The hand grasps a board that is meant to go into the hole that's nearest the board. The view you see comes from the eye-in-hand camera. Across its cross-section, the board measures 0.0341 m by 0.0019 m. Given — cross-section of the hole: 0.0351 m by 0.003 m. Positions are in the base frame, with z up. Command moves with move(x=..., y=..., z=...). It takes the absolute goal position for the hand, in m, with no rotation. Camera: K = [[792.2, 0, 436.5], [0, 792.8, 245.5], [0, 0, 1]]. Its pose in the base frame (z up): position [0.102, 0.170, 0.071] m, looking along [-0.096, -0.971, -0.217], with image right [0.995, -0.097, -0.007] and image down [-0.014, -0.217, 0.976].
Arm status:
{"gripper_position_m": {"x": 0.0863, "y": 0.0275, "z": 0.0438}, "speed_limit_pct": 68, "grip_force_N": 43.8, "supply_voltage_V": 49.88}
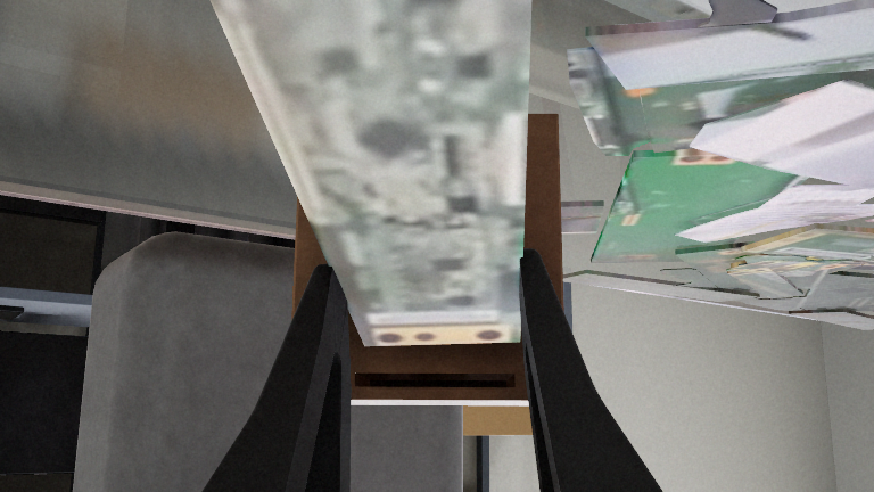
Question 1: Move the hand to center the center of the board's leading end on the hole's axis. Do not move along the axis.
move(x=0.0847, y=0.0276, z=0.0523)
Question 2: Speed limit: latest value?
68%
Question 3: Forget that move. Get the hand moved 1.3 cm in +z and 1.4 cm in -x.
move(x=0.0723, y=0.0275, z=0.0568)
